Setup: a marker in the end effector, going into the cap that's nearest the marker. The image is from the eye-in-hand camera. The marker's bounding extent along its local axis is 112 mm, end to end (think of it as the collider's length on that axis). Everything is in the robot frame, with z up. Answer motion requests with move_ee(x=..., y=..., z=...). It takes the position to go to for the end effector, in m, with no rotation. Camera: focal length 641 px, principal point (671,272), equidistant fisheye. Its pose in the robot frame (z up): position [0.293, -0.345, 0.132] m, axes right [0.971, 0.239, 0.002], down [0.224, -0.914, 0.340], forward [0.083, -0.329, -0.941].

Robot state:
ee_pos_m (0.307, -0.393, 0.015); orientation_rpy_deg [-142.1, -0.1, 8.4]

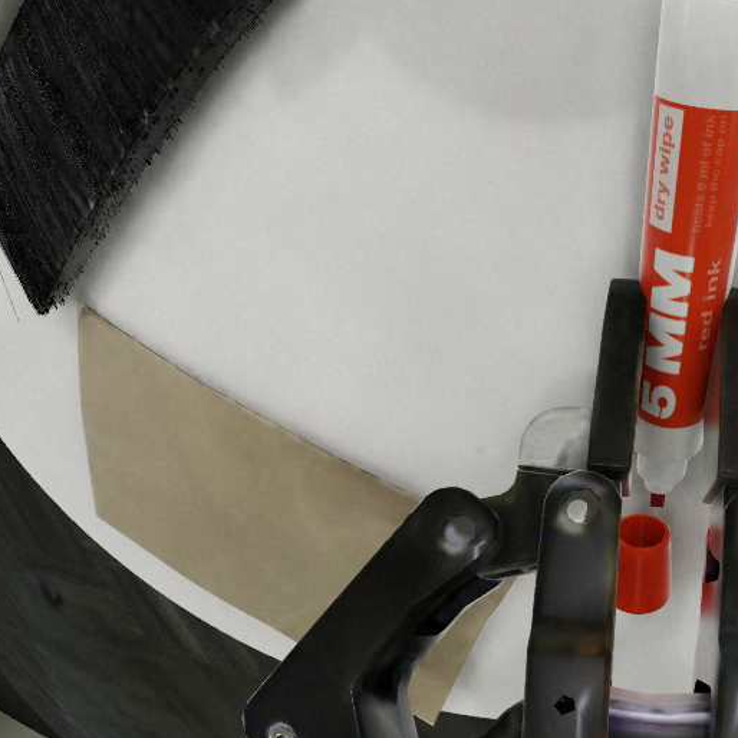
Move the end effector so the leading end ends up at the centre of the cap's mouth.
move_ee(x=0.306, y=-0.407, z=0.011)
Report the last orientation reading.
[-142.1, -0.1, 8.4]
